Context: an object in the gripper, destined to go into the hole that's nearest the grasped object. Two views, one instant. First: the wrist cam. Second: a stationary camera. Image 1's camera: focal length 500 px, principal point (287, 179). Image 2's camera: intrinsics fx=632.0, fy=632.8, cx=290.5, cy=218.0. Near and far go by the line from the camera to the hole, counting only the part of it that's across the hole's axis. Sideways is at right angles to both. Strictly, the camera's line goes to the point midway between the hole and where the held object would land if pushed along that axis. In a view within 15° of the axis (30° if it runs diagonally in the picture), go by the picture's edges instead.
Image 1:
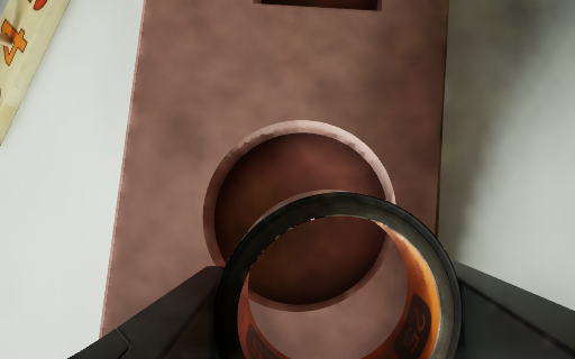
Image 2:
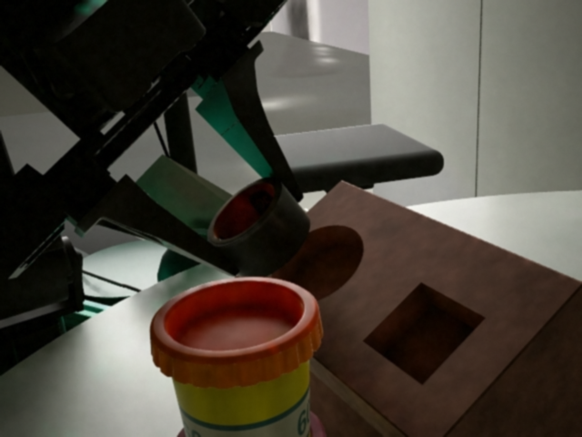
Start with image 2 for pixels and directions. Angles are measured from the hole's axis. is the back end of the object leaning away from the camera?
yes
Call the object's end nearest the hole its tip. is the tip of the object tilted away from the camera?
no
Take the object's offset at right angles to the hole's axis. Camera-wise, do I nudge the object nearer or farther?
nearer
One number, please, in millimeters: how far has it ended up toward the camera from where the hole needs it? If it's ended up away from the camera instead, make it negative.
-14.7 mm
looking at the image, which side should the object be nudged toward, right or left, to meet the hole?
right
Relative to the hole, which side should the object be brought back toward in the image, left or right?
Right
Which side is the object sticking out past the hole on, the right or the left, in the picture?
left
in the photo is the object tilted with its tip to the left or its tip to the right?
right
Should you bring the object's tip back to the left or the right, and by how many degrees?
The left, 6.1°
